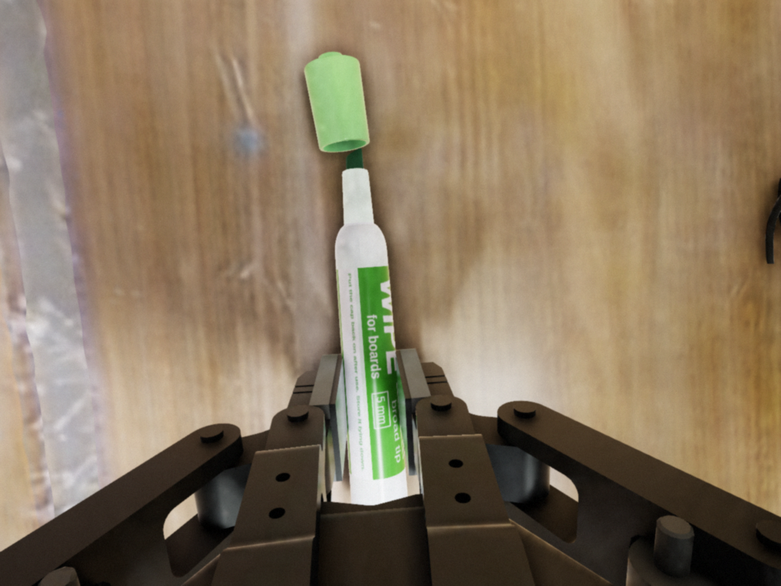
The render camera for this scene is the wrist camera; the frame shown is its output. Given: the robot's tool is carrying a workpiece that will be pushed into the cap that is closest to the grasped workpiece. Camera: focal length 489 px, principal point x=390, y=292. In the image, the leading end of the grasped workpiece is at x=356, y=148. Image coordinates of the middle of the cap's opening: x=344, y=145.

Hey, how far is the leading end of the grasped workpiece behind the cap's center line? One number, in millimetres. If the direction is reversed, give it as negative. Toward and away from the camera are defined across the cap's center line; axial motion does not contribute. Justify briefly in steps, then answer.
Leading end at x=356, y=148, cap at x=344, y=145
Gap along the axis ≈ 1.7 mm
Pushed straight in, it lands at x=355, y=142
Its miss has a component of 1.4 px toward the viewer
Scale that way ≈ 0.76 px/mm
Offset = 1.4 / 0.76 = 1.8 mm
Answer: -1.8
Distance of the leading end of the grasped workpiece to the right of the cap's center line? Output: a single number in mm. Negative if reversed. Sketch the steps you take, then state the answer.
Leading end at x=356, y=148, cap at x=344, y=145
Gap along the axis ≈ 1.7 mm
Pushed straight in, it lands at x=355, y=142
Its miss has a component of 11.0 px to the right
Scale that way ≈ 3.26 px/mm
Offset = 11.0 / 3.26 = 3.4 mm
Answer: +3.4
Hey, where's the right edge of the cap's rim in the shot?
x=366, y=142
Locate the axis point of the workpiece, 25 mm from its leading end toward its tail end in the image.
x=362, y=230
